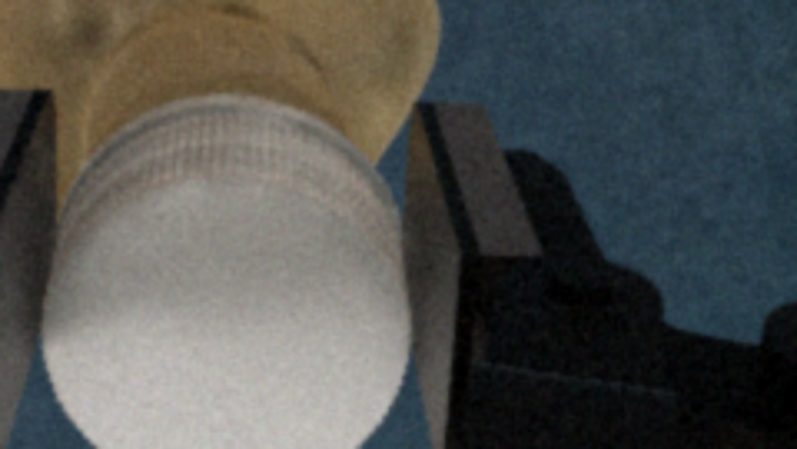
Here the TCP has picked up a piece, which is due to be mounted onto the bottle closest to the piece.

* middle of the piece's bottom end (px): [228, 257]
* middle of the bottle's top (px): [223, 201]
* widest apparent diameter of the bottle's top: 286 px
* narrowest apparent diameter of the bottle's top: 257 px
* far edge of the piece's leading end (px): [257, 407]
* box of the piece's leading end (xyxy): [54, 93, 403, 409]
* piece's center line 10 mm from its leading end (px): [227, 301]
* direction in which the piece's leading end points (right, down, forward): [0.02, -0.33, 0.95]
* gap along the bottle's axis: 0.75 cm
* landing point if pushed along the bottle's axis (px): [223, 227]

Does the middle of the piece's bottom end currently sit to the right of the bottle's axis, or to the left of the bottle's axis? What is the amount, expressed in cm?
left, 0.06 cm

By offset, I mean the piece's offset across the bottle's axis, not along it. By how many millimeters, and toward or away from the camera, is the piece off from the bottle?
3.1 mm away from the camera.

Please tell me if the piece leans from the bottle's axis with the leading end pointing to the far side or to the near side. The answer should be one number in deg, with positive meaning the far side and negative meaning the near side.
1.3

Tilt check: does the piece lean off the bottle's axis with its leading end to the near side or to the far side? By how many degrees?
far side, 1.3 deg

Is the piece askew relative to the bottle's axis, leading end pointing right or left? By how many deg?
right, 5.8 deg

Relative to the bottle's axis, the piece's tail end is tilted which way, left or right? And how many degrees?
left, 5.8 deg
